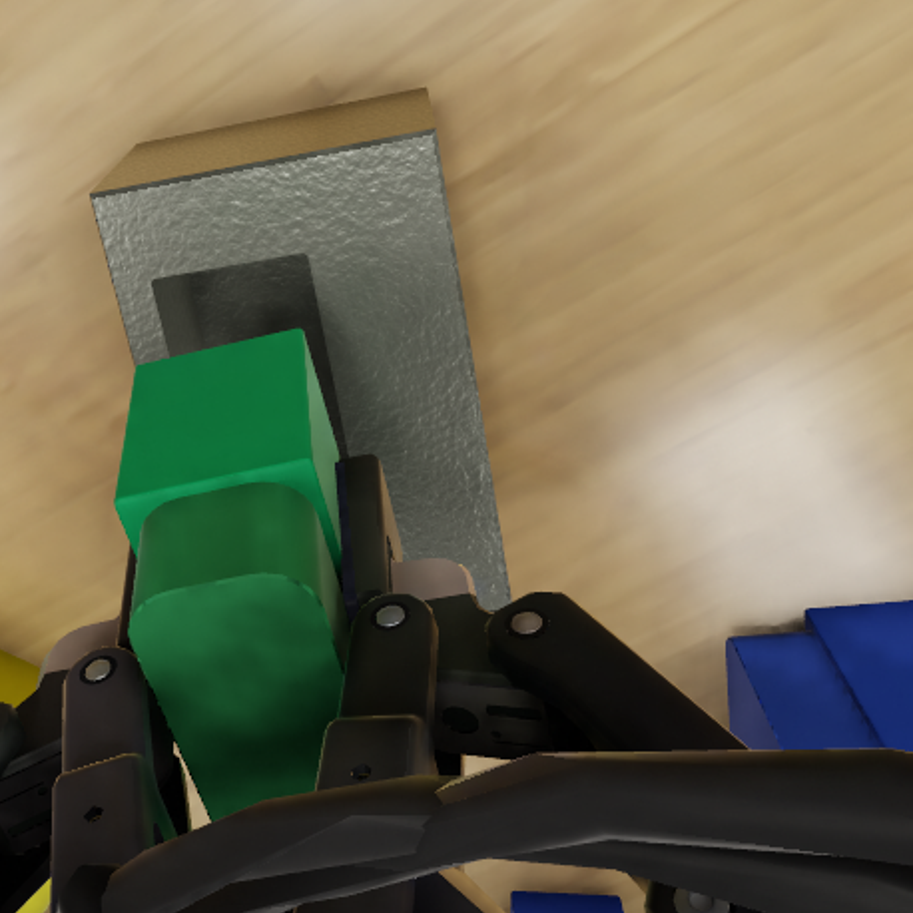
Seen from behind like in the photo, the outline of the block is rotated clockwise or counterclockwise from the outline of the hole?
counterclockwise

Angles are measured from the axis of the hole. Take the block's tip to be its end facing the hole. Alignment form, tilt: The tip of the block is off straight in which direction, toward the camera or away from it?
The tip is off straight by 9° toward the camera.

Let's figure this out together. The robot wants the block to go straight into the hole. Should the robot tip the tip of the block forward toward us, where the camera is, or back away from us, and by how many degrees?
Back away from us, 9 degrees.

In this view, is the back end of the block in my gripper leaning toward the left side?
No

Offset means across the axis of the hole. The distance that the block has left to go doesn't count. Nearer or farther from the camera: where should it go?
nearer

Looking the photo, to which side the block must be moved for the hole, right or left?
Left
